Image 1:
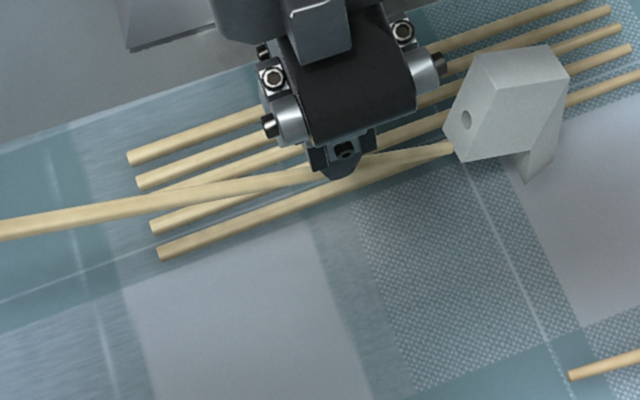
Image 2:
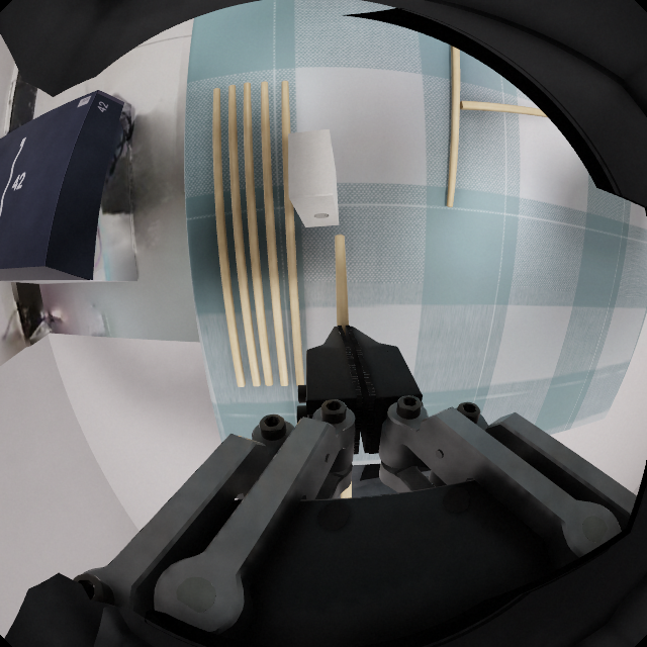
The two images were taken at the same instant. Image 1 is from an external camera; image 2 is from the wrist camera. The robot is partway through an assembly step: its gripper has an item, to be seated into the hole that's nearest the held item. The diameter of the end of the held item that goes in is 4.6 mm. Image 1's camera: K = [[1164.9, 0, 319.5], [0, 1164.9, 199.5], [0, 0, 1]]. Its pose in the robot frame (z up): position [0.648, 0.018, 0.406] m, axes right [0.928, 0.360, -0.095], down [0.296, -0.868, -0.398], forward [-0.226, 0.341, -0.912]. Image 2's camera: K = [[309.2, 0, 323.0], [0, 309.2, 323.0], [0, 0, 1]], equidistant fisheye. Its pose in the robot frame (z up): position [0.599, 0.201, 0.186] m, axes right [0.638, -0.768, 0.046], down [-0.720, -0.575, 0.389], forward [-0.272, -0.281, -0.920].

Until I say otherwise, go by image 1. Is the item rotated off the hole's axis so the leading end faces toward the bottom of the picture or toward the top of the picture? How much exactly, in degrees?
Up, 0.3°
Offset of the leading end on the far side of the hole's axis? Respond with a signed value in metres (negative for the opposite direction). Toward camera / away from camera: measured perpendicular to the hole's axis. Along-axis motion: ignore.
-0.0005
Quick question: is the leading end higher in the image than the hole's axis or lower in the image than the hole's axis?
Lower
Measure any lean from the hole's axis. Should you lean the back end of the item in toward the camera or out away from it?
toward
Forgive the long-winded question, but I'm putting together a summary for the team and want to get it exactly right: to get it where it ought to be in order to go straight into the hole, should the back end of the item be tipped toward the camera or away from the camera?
Toward
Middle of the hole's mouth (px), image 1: (466, 119)
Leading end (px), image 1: (451, 147)
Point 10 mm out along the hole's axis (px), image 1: (440, 124)
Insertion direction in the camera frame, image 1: [0.90, -0.17, 0.40]
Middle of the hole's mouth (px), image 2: (321, 215)
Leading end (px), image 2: (339, 235)
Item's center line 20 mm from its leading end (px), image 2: (341, 281)
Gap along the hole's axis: 0.0077 m
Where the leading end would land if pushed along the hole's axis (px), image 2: (338, 218)
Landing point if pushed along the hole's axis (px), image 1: (471, 143)
